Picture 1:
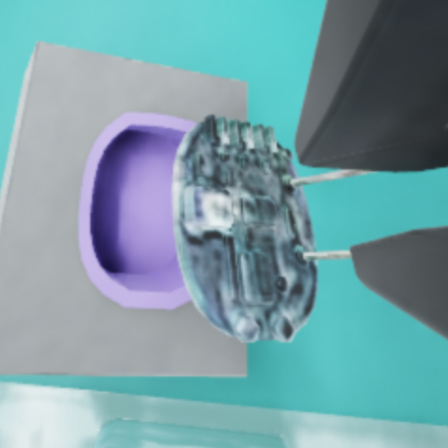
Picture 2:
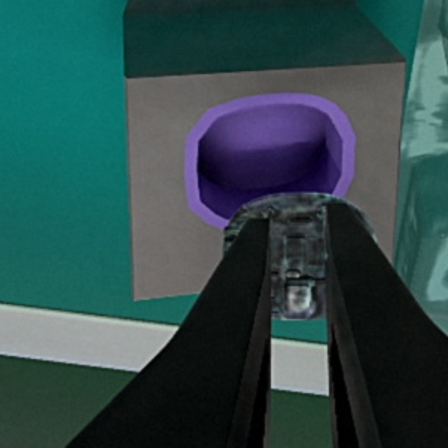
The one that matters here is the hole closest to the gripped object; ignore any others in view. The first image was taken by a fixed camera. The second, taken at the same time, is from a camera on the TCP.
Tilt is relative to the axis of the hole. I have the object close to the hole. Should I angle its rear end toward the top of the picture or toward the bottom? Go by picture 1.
Bottom
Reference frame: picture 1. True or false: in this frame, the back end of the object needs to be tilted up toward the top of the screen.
False
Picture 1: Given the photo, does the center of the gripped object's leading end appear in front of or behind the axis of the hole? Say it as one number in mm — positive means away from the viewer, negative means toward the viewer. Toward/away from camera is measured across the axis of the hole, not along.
0
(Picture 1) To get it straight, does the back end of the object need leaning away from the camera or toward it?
Toward the camera
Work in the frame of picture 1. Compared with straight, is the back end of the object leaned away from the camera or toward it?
Away from the camera
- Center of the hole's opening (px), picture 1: [156, 202]
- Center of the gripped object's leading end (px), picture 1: [243, 215]
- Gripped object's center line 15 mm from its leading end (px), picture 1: [347, 199]
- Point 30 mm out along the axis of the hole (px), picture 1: [245, 223]
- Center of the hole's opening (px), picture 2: [269, 164]
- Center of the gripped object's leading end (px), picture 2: [298, 255]
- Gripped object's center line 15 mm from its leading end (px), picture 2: [299, 307]
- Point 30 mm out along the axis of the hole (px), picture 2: [304, 258]
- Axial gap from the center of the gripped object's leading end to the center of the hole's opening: 29 mm
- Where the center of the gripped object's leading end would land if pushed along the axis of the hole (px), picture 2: [265, 164]
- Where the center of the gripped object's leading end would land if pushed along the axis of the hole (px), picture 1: [157, 197]
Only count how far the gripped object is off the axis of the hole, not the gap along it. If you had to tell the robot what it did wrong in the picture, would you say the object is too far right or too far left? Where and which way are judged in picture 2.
I'd say it's too far left.
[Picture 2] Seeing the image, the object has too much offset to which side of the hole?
The left
